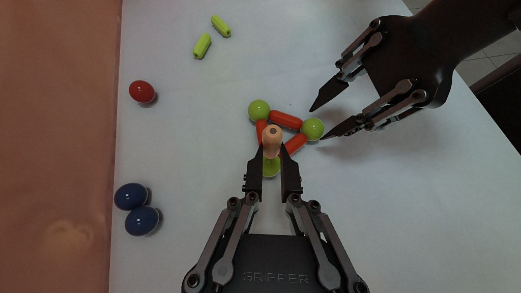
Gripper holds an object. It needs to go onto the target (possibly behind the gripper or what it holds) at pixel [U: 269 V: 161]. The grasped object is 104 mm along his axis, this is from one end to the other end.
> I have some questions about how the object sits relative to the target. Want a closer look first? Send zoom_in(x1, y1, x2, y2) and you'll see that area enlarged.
zoom_in(210, 100, 310, 200)
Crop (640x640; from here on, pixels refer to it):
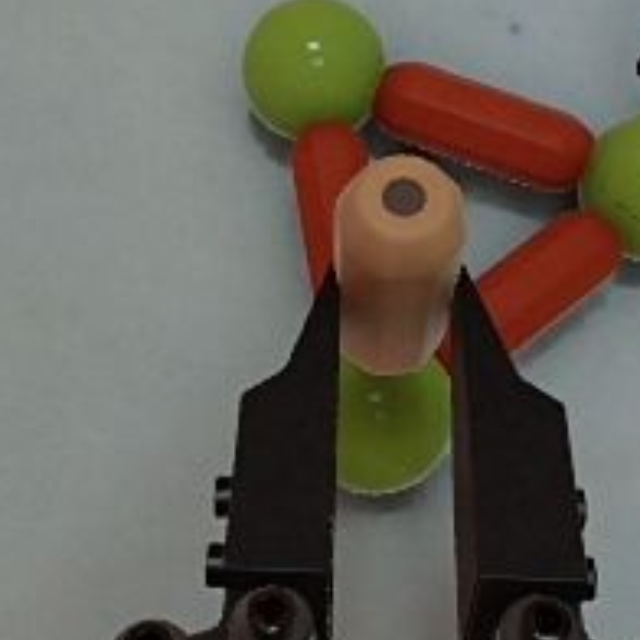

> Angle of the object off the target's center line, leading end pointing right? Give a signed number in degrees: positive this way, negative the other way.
+2

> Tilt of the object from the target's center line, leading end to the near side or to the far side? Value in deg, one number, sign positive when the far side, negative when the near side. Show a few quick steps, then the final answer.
If it were straight, the object would be seen about 15° from end-on
It's seen about 19° from end-on
Its tail end leans 19 - 15 = 4° to the far side, so its leading end points to the near side
So: -4

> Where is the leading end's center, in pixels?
(380, 388)

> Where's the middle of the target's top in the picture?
(378, 390)

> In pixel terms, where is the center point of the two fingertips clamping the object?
(396, 266)

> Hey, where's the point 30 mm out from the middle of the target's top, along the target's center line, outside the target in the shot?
(389, 345)

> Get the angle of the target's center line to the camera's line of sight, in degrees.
15°

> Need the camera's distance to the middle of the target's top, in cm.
22.1 cm

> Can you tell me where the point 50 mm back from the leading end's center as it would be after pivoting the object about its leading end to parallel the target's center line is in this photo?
(400, 303)

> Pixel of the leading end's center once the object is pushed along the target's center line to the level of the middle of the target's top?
(380, 391)
